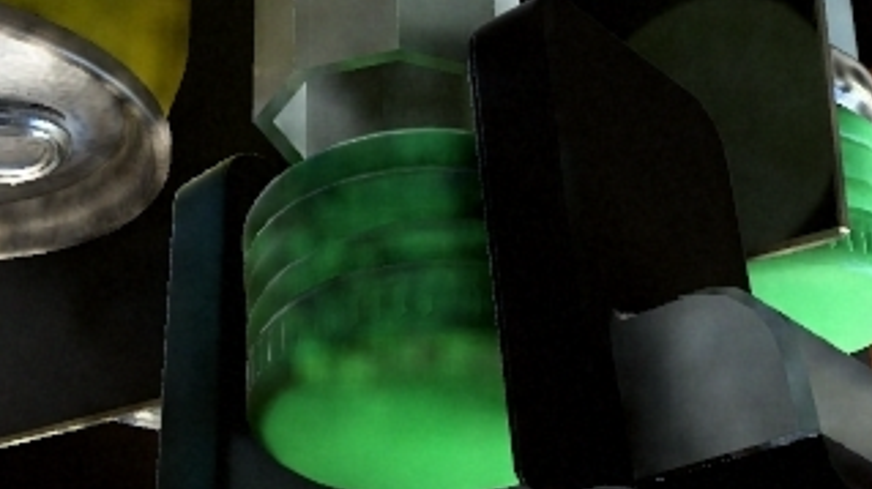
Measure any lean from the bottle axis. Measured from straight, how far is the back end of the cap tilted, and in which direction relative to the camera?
6°, toward the camera
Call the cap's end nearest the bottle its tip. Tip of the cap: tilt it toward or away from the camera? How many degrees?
Toward, 6°
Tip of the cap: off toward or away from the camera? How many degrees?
Away, 6°
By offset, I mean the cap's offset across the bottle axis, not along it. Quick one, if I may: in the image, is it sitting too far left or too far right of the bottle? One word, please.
right
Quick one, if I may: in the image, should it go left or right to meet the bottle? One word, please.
left
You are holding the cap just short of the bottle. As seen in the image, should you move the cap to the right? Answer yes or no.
No
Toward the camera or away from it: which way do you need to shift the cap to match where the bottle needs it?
Toward
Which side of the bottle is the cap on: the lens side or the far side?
the far side
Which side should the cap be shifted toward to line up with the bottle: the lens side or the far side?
the lens side
